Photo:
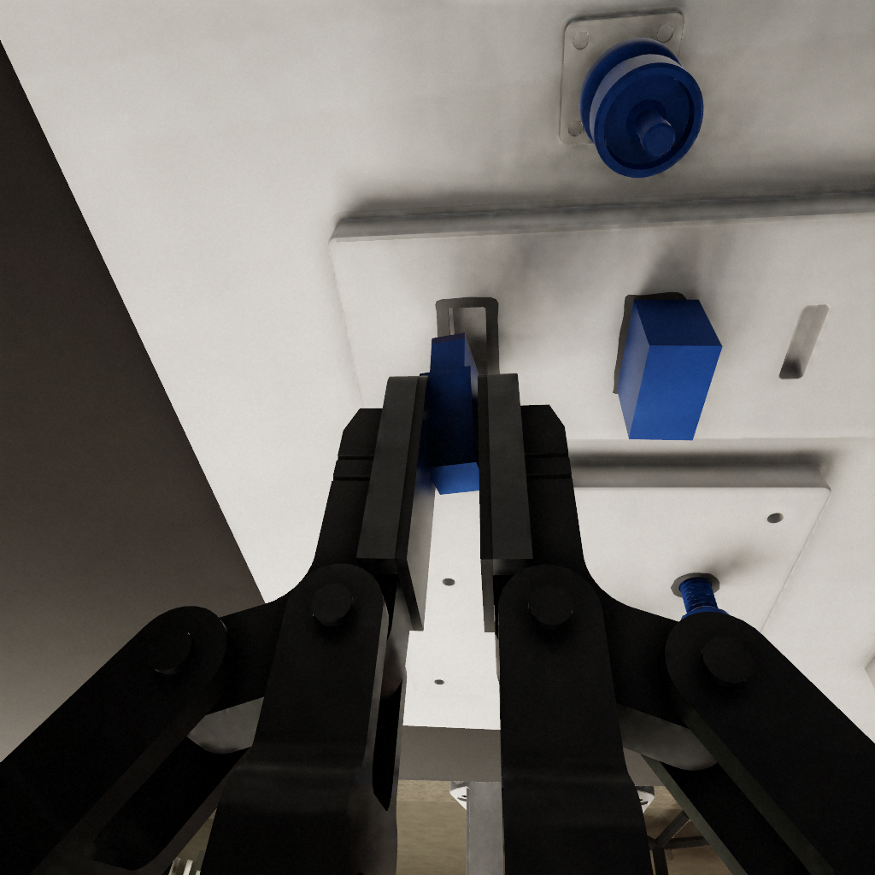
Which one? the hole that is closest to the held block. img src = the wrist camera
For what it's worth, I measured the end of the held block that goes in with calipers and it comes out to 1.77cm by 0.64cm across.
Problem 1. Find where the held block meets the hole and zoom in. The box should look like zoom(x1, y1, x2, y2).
zoom(330, 230, 580, 480)
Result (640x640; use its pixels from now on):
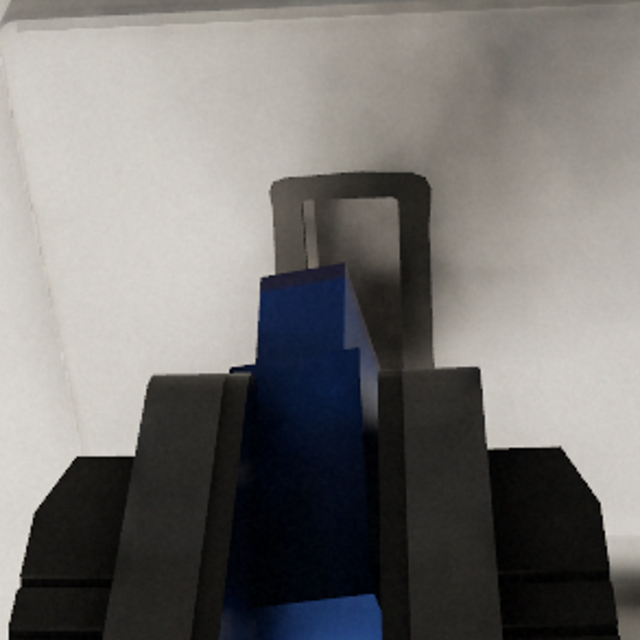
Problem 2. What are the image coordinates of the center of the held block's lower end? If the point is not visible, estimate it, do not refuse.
(331, 349)
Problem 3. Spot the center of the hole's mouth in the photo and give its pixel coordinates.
(355, 306)
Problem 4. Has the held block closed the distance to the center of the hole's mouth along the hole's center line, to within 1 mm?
No
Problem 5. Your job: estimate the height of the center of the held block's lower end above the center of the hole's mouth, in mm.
5.6 mm
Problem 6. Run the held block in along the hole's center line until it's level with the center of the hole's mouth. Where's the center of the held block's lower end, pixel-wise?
(335, 309)
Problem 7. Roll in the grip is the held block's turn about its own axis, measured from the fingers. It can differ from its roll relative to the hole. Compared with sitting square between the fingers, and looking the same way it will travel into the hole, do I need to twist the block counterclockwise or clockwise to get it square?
clockwise
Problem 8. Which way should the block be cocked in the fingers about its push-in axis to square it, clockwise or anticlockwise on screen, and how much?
clockwise, 11°
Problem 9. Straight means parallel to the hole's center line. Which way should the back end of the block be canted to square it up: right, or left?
It should be canted left.
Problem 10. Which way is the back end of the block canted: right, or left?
It's canted right.
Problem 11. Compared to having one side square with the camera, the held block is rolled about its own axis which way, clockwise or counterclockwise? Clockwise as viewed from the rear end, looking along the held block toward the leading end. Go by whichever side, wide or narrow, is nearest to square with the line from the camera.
Counterclockwise
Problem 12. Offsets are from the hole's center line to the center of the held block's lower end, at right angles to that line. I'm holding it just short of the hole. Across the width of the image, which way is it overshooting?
To the left.
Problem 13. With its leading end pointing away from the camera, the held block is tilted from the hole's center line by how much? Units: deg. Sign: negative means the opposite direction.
-14
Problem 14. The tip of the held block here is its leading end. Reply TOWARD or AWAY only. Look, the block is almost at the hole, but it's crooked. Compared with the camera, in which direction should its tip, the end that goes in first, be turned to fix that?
AWAY
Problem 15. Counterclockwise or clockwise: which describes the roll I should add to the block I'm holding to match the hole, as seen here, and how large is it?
Clockwise, 10°.
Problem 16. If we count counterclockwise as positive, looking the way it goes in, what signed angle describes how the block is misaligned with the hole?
10°
